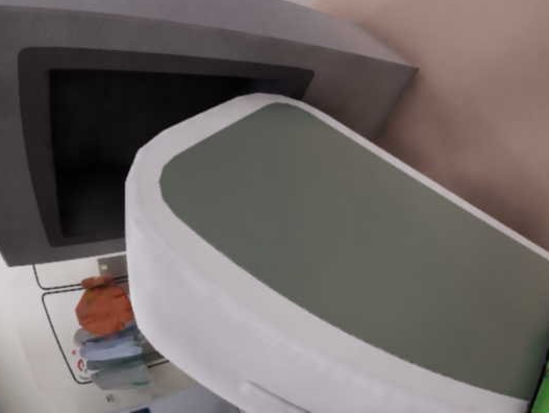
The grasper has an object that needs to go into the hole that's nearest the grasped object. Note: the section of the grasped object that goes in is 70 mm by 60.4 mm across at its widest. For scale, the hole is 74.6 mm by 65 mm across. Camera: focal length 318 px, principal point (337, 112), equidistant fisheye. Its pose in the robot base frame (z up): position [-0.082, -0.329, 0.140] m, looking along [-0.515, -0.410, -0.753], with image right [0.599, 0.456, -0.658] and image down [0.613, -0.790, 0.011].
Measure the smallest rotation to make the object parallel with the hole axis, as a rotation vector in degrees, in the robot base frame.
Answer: [0, -27, -1]
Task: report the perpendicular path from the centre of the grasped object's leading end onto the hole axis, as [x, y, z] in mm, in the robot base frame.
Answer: [0.0, 1.3, 2.4]
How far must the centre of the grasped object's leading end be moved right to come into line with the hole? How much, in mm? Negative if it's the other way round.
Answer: -2
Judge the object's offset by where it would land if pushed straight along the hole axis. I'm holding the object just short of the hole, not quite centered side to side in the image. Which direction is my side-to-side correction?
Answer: Leftward.
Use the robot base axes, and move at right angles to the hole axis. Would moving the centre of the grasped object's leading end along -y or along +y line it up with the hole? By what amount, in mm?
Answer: +y, 1 mm
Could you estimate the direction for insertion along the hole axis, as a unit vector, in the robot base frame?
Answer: [-1.00, 0.00, 0.00]
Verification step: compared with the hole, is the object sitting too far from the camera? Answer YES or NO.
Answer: YES
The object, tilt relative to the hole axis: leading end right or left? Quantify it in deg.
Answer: left, 25°
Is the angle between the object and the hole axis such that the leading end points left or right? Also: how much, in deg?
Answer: left, 25°
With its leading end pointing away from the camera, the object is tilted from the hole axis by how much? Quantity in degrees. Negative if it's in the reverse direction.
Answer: -11
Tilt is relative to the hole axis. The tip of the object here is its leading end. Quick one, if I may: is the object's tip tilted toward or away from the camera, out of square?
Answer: Toward
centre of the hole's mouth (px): (167, 164)
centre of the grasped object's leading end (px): (183, 190)
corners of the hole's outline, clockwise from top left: (41, 67), (297, 81), (238, 208), (62, 238)
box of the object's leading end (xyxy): [132, 88, 251, 279]
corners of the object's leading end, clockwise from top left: (135, 139), (251, 88), (208, 214), (132, 279)
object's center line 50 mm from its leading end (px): (325, 291)
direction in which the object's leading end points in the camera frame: [-0.84, -0.53, 0.12]
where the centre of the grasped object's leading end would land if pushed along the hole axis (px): (173, 166)
